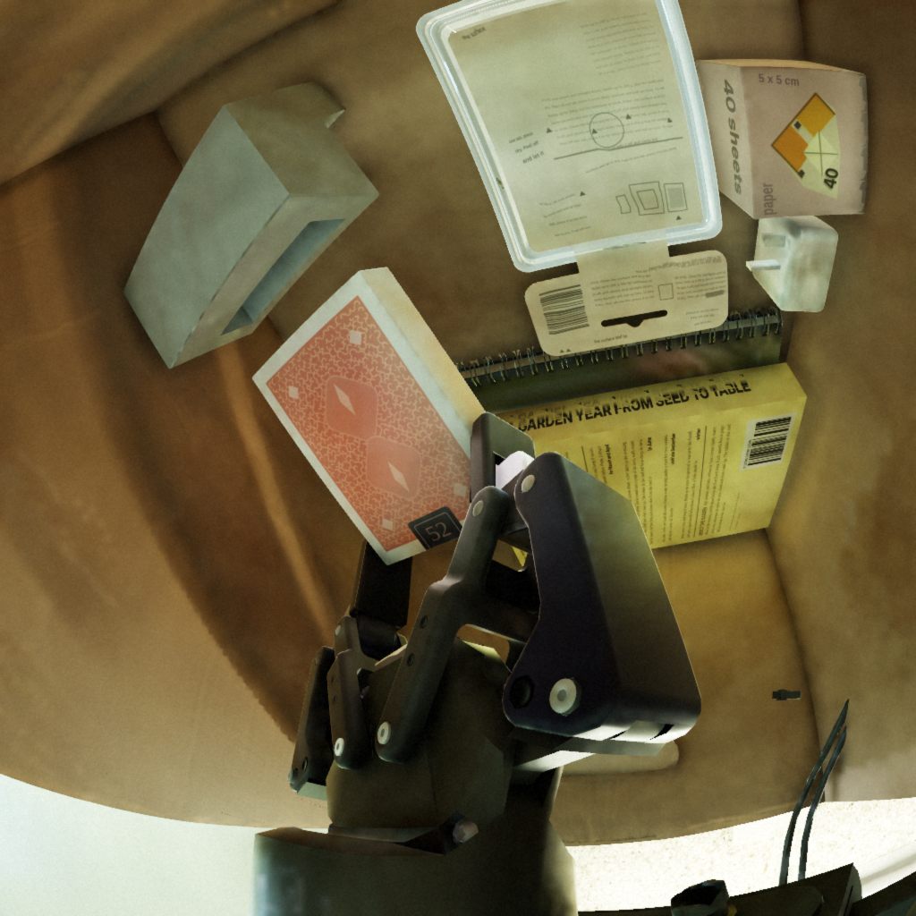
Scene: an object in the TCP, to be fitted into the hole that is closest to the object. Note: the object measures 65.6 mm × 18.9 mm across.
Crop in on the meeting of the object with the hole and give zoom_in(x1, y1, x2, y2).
zoom_in(80, 10, 650, 580)
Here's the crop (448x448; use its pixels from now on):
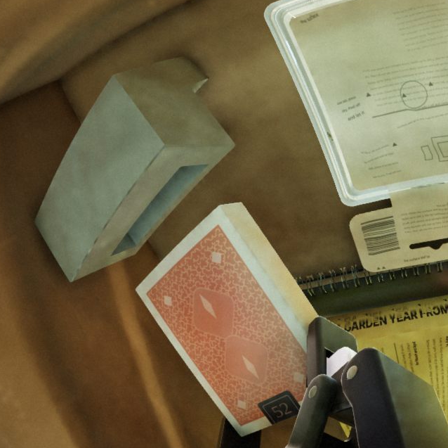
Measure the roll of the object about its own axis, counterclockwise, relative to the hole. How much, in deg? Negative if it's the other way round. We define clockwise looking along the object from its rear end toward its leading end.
-3
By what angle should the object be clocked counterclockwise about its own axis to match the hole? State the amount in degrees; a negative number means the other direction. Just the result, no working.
+3
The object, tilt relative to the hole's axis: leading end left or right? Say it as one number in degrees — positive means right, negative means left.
+1
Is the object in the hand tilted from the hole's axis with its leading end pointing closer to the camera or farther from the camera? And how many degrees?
Farther, 1°
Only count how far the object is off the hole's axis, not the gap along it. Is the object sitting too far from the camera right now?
No
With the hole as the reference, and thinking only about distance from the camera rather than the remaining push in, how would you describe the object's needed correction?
Further from the camera
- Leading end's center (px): (183, 246)
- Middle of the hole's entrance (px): (154, 212)
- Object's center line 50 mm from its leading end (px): (243, 335)
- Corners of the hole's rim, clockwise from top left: (180, 166), (209, 164), (136, 246), (109, 256)
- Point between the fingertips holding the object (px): (282, 370)
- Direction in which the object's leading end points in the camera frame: [-0.55, -0.81, -0.19]
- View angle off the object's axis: 77°
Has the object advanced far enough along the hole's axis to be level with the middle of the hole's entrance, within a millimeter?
No
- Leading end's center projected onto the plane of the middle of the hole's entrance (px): (154, 206)
